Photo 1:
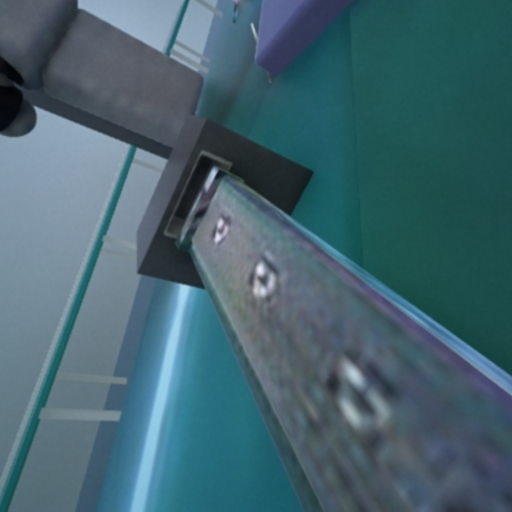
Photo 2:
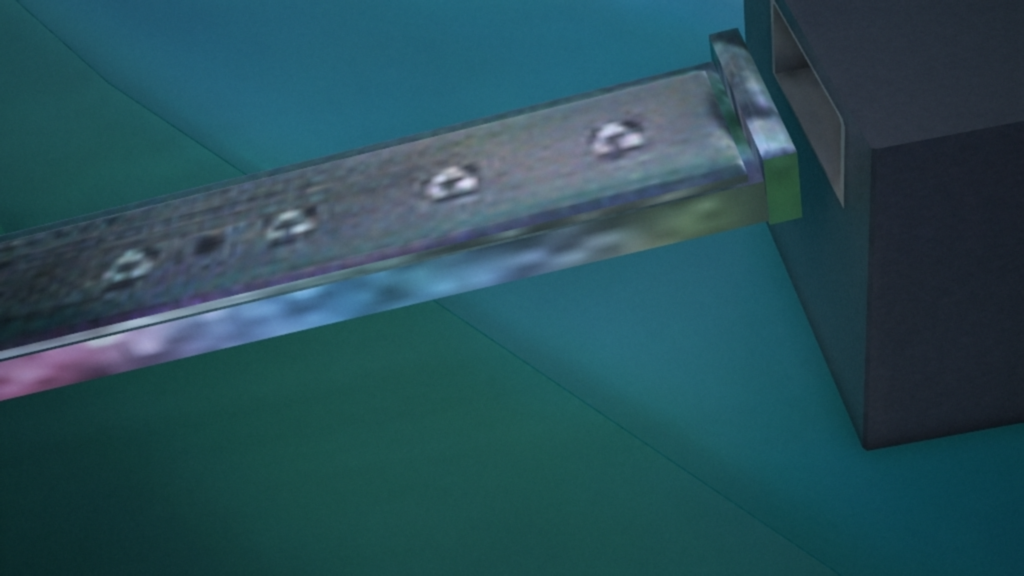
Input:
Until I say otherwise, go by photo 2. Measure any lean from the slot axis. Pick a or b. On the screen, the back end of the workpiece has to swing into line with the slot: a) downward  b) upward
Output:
b
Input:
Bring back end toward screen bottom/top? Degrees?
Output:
Toward screen top, 3°
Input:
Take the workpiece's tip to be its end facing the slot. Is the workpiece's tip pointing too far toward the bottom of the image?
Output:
No
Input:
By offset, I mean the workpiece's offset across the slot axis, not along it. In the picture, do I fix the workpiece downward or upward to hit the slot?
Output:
Fix it upward in the picture.
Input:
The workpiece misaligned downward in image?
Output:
Yes
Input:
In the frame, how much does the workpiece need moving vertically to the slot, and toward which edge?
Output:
2.4 mm, toward the top edge
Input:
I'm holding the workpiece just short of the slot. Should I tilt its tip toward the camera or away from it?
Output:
Away from the camera.
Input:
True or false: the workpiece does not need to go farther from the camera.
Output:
True
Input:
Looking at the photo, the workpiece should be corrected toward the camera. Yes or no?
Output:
Yes
